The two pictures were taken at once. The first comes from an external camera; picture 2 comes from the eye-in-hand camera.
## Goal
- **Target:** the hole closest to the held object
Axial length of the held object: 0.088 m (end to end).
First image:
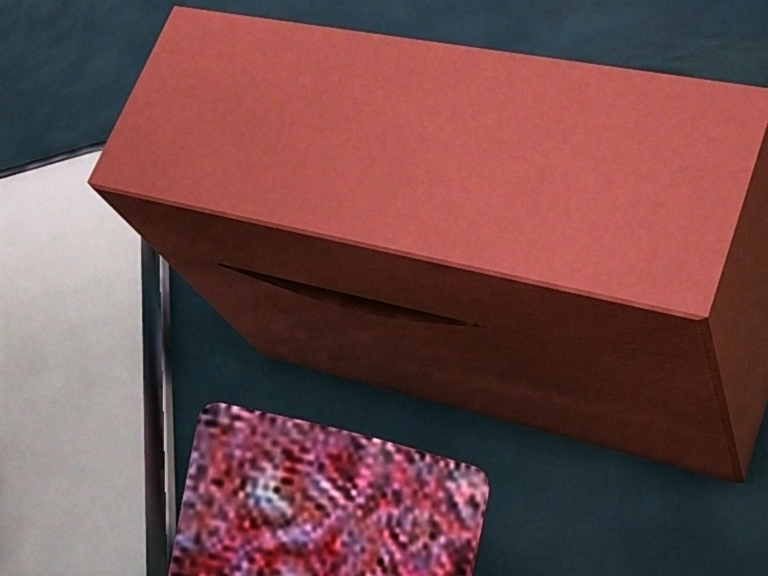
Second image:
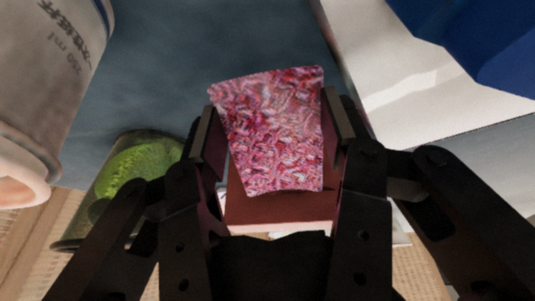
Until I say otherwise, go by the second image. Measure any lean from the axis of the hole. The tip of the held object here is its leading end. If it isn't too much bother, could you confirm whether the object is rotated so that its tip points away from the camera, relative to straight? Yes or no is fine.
No
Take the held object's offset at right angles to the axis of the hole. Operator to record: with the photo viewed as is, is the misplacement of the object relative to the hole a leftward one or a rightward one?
Leftward
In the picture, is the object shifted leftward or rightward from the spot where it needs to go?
It's shifted leftward.
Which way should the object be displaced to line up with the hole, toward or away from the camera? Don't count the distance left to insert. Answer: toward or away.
away
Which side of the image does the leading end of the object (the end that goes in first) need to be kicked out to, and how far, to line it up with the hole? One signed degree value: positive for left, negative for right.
2.8°
